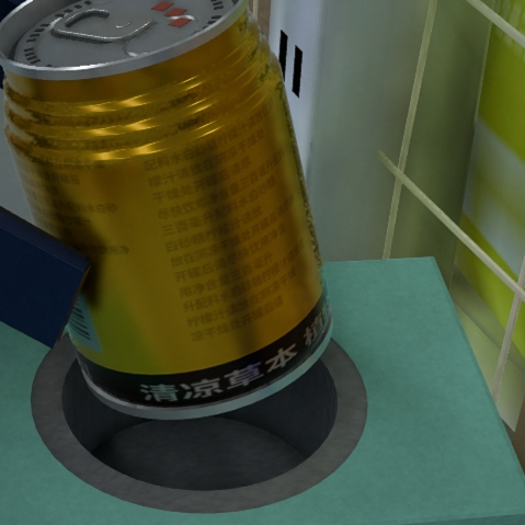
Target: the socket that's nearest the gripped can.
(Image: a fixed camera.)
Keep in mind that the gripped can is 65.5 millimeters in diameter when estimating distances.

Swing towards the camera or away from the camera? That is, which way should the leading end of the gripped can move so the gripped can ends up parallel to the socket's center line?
away
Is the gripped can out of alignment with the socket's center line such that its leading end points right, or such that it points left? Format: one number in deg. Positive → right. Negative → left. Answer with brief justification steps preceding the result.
Leading end at (208, 341)
50 mm back along its center line: (161, 169)
If it were straight, that would be at (214, 176)
The difference has a component of 53.2 px left
At about 4.24 px/mm, that's 53.2 / 4.24 = 12.5 mm
Its top leans asin(12.5 / 50) = 14° that way, so its leading end points right
Answer: 14
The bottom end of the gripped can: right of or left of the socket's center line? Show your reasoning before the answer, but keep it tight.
Leading end at (208, 341), socket at (200, 394)
Gap along the axis ≈ 10.0 mm
Pushed straight in, it lands at (206, 371)
Its miss has a component of 5.4 px right
Scale that way ≈ 3.91 px/mm
Offset = 5.4 / 3.91 = 1.4 mm
Answer: right
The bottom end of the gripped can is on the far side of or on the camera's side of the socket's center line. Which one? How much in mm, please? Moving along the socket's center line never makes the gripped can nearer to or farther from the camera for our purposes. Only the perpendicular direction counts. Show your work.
Leading end at (208, 341), socket at (200, 394)
Gap along the axis ≈ 10.0 mm
Pushed straight in, it lands at (206, 371)
Its miss has a component of 23.2 px away from the camera
Scale that way ≈ 2.52 px/mm
Offset = 23.2 / 2.52 = 9.2 mm
Answer: far side, 9.2 mm
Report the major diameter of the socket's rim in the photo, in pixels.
276 px
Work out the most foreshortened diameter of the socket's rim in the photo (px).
179 px
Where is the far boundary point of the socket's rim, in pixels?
(204, 310)
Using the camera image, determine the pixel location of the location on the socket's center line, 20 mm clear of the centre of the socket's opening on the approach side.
(202, 333)
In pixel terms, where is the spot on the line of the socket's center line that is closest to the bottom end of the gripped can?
(201, 364)
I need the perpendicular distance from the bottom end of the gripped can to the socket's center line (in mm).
9.3 mm
